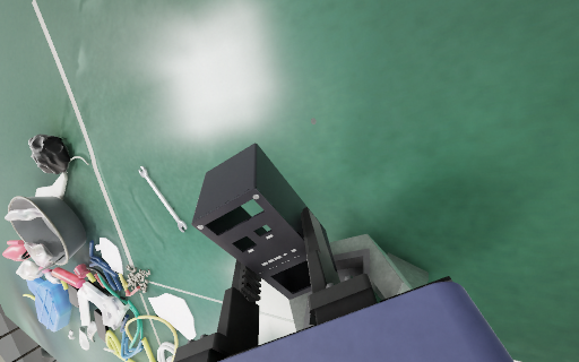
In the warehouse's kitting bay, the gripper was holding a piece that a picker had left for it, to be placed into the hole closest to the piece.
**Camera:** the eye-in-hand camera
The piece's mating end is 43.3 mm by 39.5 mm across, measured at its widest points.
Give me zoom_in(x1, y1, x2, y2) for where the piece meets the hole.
zoom_in(160, 112, 410, 362)
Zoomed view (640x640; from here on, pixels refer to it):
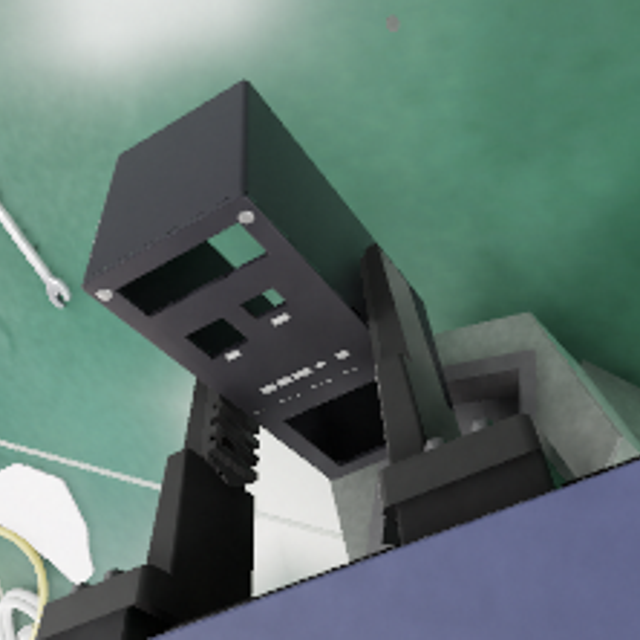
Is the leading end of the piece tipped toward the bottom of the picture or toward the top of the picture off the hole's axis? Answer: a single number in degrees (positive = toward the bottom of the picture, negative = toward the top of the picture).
4
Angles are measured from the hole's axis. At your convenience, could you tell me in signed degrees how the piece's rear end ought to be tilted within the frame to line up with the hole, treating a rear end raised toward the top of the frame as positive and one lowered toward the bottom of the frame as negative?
-4°
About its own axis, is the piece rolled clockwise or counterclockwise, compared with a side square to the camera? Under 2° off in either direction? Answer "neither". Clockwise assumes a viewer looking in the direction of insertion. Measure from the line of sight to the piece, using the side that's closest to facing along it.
Clockwise
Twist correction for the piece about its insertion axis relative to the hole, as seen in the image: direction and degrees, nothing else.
clockwise 19°
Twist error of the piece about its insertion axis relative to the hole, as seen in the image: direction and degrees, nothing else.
counterclockwise 19°
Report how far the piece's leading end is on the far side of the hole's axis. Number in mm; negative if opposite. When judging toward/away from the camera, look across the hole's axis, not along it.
18
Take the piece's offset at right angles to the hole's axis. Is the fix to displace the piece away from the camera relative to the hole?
No
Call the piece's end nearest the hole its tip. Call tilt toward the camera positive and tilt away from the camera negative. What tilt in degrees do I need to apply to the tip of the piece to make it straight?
+7°
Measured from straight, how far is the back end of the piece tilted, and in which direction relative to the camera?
7°, toward the camera
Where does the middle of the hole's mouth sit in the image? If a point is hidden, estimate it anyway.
[452, 454]
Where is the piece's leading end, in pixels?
[381, 387]
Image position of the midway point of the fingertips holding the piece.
[304, 307]
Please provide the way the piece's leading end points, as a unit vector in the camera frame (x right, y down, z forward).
[0.51, 0.65, 0.56]
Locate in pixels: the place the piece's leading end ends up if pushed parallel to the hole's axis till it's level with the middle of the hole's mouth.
[418, 416]
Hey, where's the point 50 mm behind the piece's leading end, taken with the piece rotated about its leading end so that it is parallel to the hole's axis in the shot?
[267, 296]
